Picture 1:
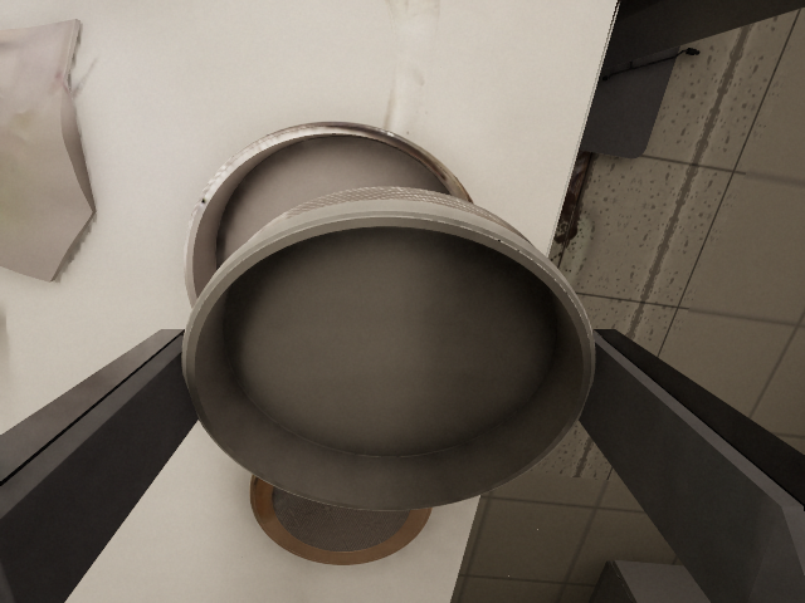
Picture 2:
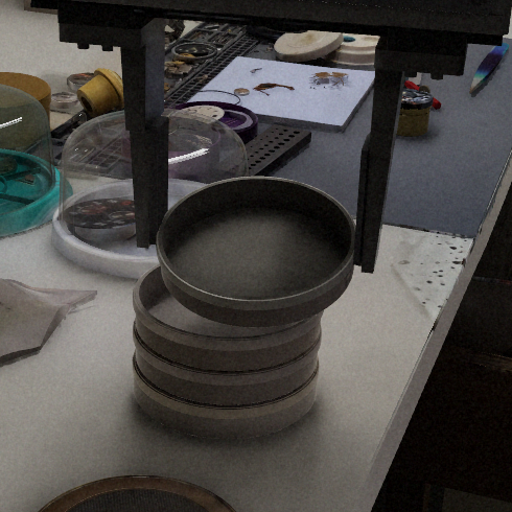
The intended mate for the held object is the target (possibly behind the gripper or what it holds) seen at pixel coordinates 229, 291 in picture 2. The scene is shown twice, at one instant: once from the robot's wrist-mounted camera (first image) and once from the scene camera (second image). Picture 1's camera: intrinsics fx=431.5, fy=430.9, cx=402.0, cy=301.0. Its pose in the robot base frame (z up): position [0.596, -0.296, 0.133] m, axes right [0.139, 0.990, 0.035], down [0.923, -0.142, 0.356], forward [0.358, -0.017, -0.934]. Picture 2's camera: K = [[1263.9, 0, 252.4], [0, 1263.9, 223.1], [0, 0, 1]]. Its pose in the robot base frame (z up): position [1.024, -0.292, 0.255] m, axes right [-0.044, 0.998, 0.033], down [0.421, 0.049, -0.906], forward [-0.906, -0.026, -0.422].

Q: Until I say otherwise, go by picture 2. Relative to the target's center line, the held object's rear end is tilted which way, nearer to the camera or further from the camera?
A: nearer
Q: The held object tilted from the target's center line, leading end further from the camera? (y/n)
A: yes
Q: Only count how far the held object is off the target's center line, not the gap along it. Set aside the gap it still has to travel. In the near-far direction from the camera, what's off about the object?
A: It's too near the camera.
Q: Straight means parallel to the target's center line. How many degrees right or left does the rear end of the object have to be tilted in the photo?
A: 3° right.
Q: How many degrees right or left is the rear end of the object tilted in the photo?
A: 3° left.
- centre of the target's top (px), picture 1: [340, 286]
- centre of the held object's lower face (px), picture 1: [391, 350]
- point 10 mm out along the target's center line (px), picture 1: [335, 302]
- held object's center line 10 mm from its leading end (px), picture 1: [391, 387]
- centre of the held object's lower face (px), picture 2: [257, 263]
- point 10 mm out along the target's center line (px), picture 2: [229, 267]
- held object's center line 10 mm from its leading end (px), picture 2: [257, 241]
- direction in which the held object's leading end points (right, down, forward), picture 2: [0.02, 0.79, 0.61]
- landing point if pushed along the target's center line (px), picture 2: [255, 305]
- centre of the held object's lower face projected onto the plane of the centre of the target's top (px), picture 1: [390, 317]
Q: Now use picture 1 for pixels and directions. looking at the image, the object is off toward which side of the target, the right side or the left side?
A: the right side
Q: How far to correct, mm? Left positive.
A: 12.2 mm
